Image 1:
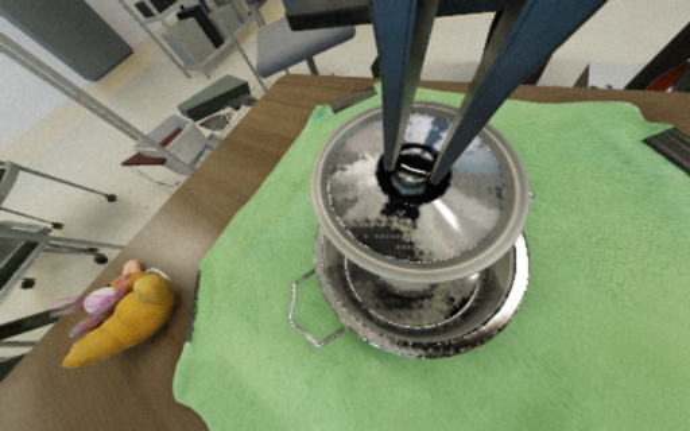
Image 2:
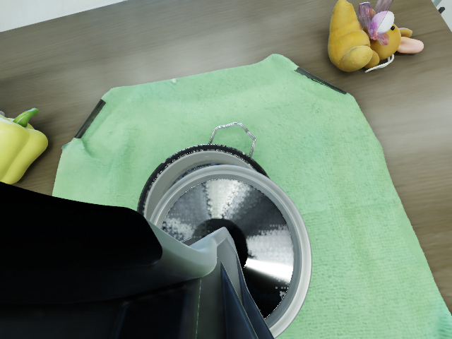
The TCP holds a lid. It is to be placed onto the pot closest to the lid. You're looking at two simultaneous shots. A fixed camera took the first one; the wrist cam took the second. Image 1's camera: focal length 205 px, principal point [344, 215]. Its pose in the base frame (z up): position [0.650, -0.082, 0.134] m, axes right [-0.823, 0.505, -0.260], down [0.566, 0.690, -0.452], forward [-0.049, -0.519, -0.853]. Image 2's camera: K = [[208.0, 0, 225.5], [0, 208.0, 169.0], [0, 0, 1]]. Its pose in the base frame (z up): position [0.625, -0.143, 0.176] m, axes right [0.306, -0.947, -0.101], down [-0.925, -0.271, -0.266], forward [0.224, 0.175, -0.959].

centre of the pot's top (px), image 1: [406, 238]
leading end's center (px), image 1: [410, 177]
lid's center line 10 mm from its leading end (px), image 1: [414, 164]
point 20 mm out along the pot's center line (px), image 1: [406, 221]
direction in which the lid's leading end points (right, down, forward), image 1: [0.12, 0.38, 0.92]
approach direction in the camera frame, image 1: [0.26, 0.45, 0.85]
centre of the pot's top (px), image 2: [205, 211]
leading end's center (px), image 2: [219, 248]
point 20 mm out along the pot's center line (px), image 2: [199, 208]
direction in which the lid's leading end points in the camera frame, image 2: [0.27, 0.24, 0.93]
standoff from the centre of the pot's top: 16.2 mm
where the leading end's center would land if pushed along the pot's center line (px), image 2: [222, 246]
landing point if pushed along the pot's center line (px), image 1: [410, 195]
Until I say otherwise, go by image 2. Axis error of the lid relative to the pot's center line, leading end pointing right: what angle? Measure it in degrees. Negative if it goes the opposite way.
10
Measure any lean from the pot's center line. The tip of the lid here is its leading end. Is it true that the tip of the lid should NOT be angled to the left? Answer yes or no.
no
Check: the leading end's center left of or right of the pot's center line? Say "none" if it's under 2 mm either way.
right
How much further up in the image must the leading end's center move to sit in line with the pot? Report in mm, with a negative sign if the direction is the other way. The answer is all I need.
22.2
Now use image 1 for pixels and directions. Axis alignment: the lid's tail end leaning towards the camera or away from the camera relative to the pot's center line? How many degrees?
4° towards
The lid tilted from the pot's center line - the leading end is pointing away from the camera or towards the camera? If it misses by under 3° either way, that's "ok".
away
